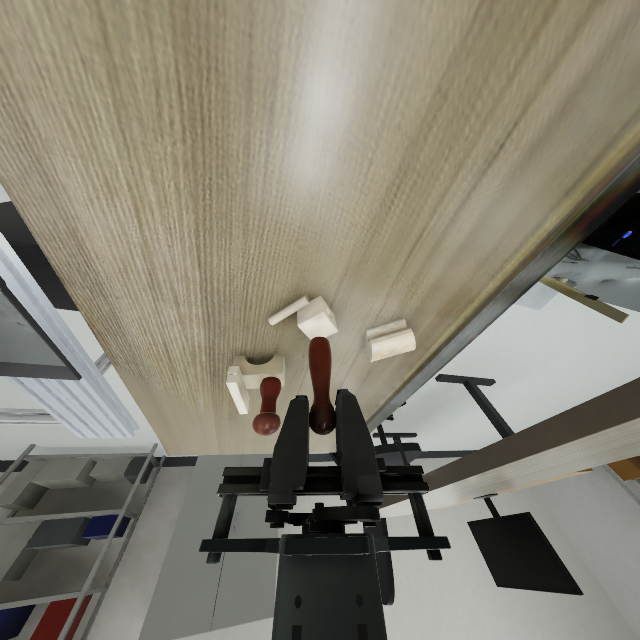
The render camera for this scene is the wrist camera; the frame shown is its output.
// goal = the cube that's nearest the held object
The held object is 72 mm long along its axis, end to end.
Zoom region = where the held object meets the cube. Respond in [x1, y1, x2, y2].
[230, 260, 380, 410]
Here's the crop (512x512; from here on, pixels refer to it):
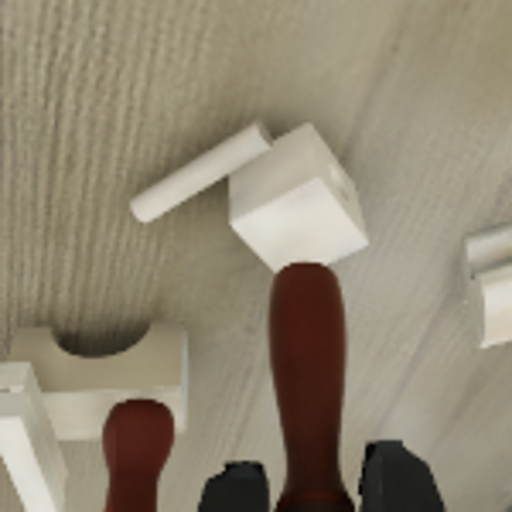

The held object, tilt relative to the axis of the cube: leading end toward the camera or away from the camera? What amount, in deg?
Toward, 1°

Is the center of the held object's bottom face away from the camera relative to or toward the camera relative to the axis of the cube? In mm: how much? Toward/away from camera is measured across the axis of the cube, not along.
Toward, 3.2 mm

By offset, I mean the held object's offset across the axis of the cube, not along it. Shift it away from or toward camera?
Away
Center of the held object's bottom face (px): (305, 283)
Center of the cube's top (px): (301, 236)
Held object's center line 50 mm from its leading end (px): (313, 473)
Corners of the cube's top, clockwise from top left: (228, 225), (319, 178), (370, 246), (285, 286)
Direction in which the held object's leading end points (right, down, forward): [-0.03, -0.66, 0.75]
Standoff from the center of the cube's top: 20.6 mm
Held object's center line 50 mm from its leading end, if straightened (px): (328, 469)
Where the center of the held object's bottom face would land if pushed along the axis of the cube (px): (298, 228)
